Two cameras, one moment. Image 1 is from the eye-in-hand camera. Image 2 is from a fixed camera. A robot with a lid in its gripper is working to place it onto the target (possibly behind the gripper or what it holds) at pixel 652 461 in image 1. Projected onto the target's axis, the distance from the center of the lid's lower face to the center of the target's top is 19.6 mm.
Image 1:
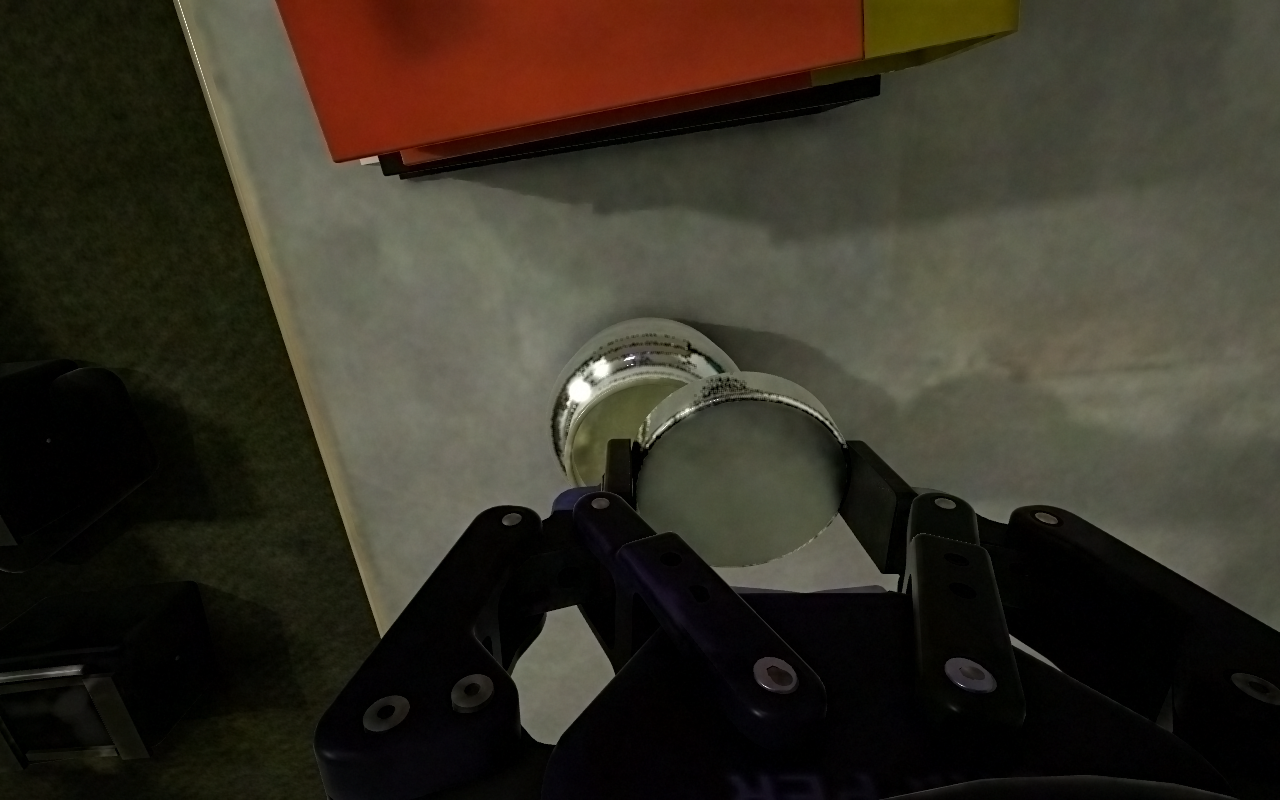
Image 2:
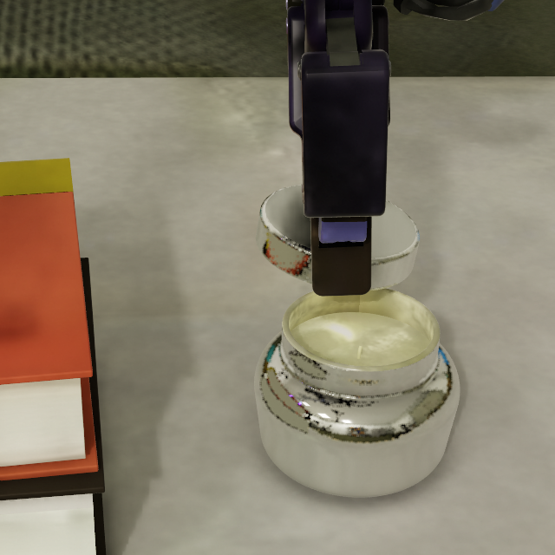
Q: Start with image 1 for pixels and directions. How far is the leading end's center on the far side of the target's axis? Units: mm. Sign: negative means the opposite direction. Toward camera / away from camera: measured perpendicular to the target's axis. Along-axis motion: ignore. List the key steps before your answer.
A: Image 1: leading end at [733, 463], target at [652, 461]
Image 2: leading end at [334, 248], target at [361, 324]
Let g be the gap along the axis, d the offset away from image 1's camera, and s the offset to the right in image 1
s ≈ 25.4 mm
In image 1 it looks 2.2 mm out along the axis: 0.48 g + 0.87 d - 0.12 s = 2.2
In image 2 it looks 28.7 mm out along the axis: 0.84 g + 0.17 d + 0.51 s = 28.7
Solving: g = 19.7 mm, d = -4.9 mm
Answer: -4.9
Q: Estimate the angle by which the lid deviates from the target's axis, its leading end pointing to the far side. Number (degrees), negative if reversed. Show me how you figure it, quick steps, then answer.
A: If it were straight, the lid would be seen about 31° from end-on
It's seen about 38° from end-on
Its tail end leans 38 - 31 = 7° to the far side, so its leading end points to the near side
Answer: -7
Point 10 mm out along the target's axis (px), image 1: [653, 476]
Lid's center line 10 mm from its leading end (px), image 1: [739, 483]
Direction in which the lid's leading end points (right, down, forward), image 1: [-0.02, -0.50, 0.87]
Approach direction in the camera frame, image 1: [-0.01, -0.38, 0.92]
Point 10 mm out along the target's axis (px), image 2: [362, 302]
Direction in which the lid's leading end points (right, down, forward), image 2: [-0.16, 0.85, 0.50]
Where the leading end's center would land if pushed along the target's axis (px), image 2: [332, 291]
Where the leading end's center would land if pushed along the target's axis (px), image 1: [723, 435]
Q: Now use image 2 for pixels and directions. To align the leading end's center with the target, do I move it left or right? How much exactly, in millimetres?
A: Right, 12.2 mm
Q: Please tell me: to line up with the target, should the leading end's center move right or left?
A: Right
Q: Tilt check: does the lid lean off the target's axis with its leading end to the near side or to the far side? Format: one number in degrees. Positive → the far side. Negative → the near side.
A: -1
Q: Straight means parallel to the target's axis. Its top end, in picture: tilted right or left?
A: right
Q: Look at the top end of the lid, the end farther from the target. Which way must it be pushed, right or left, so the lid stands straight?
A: Left
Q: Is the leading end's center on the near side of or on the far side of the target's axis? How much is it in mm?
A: Far side, 22.8 mm
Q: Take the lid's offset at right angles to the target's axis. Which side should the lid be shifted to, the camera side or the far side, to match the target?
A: The camera side, 22.8 mm.
